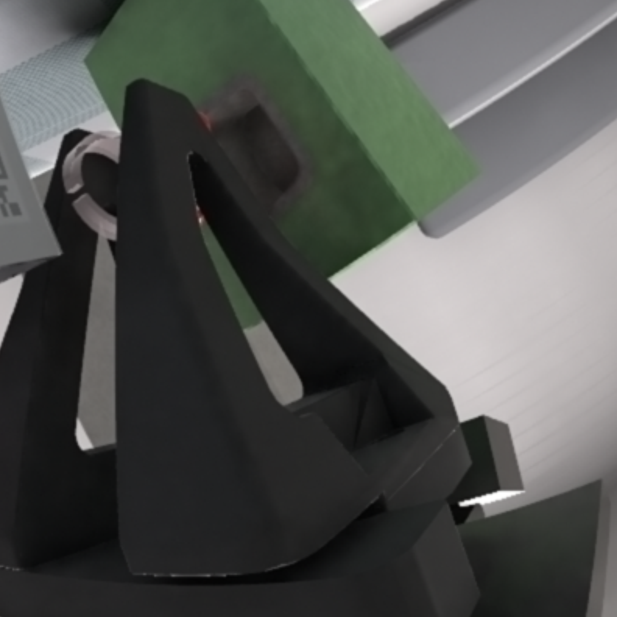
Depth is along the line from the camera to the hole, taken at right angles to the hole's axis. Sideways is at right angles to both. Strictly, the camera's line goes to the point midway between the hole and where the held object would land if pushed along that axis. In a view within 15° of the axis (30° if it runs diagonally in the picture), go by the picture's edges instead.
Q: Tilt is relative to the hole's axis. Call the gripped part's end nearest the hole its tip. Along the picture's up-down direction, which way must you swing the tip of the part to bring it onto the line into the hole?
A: Upward

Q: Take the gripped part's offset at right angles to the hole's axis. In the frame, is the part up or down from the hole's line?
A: It's up from the line in the frame.

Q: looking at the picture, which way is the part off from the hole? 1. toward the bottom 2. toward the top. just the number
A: 2

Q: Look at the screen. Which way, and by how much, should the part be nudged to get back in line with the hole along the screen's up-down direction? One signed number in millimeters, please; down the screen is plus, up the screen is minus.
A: +0.7 mm

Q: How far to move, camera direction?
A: 1.7 mm toward the camera.

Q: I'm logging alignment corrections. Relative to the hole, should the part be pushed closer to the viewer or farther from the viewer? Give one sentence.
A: It should be pushed closer to the viewer.

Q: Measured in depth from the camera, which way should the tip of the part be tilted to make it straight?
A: Toward the camera

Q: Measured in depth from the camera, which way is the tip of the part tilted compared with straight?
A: Away from the camera

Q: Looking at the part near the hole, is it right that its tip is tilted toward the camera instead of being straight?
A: No
